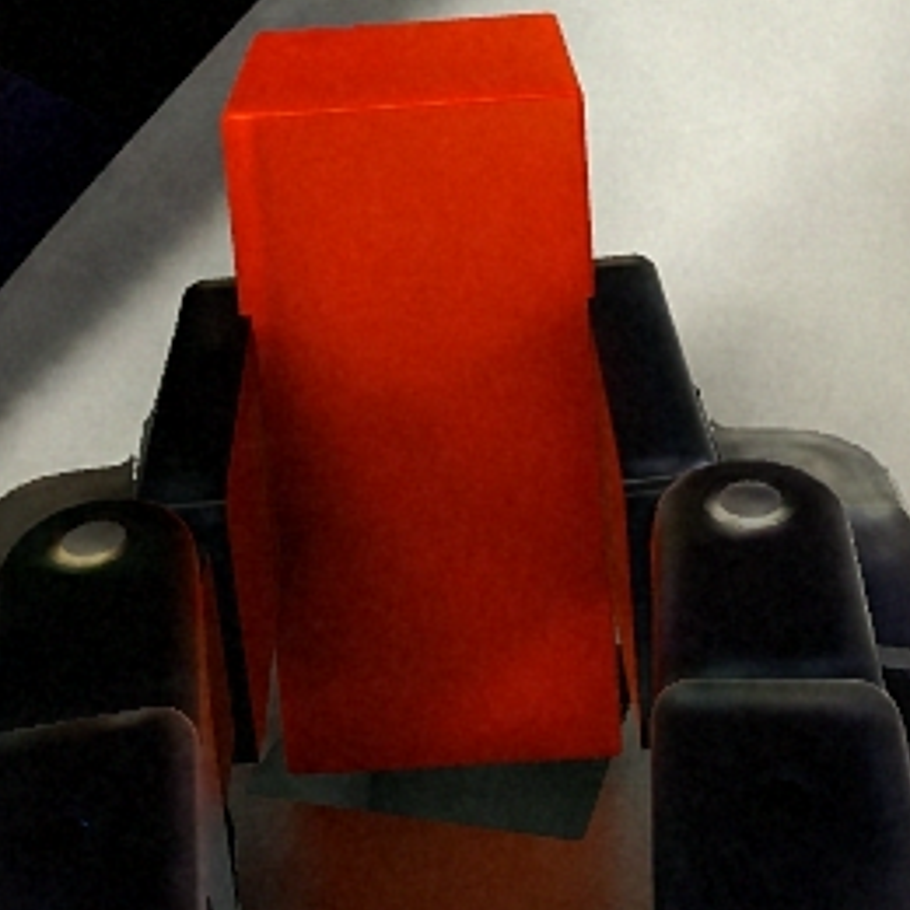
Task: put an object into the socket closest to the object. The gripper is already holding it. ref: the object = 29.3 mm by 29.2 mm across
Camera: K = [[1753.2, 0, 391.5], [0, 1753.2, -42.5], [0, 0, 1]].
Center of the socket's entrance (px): (456, 716)
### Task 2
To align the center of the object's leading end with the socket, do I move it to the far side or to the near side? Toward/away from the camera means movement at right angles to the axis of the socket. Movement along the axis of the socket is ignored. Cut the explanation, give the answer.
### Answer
Near side
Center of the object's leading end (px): (451, 670)
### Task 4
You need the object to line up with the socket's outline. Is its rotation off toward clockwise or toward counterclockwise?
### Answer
It's off toward counterclockwise.
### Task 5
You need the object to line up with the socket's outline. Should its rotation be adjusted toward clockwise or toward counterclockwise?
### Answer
It should be adjusted toward clockwise.
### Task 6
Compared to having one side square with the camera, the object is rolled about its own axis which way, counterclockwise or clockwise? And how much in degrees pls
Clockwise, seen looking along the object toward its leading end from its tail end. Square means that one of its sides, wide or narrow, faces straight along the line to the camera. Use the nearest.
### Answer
Clockwise, 2 degrees
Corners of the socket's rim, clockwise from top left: (356, 616), (648, 648), (583, 842), (240, 793)
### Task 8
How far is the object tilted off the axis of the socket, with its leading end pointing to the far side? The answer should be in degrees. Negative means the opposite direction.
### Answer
3
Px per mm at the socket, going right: 11.0
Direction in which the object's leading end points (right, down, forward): [0.08, 0.98, 0.19]
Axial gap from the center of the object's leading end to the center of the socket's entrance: 1.7 mm
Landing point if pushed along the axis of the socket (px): (452, 686)
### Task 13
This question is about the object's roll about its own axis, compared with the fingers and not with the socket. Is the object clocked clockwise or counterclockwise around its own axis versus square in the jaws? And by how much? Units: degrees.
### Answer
Clockwise, 1 degree
